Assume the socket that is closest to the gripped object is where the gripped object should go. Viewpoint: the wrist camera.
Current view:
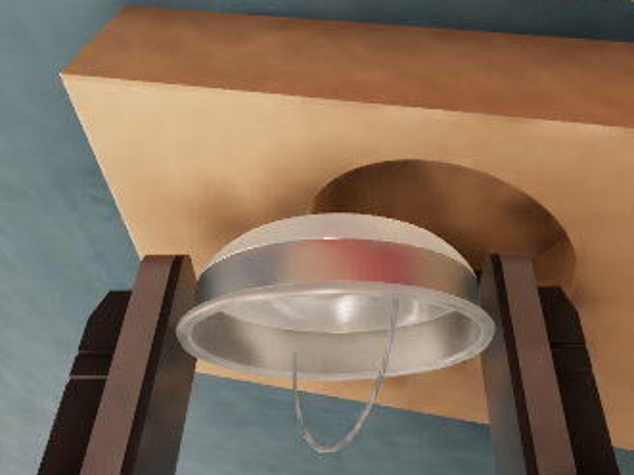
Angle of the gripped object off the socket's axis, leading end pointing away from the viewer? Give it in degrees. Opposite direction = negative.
-15
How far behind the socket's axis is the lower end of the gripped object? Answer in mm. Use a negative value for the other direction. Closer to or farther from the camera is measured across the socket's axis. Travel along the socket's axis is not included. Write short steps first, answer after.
Leading end at (339, 255), socket at (436, 260)
Gap along the axis ≈ 9.1 mm
Pushed straight in, it lands at (353, 216)
Its miss has a component of 19.4 px toward the viewer
Scale that way ≈ 3.37 px/mm
Offset = 19.4 / 3.37 = 5.8 mm
So: -5.8
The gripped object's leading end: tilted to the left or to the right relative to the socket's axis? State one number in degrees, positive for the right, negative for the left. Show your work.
Leading end at (339, 255)
30 mm back along its center line: (336, 443)
If it were straight, that would be at (283, 419)
The difference has a component of 55.2 px to the right
At about 6.75 px/mm, that's 55.2 / 6.75 = 8.2 mm
Its tail end leans asin(8.2 / 30) = 16° that way, so its leading end points to the left
So: -16
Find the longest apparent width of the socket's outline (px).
278 px
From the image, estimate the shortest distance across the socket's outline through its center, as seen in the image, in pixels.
173 px
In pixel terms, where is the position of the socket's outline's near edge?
(468, 167)
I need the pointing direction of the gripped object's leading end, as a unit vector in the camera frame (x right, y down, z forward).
[-0.03, -0.83, 0.56]
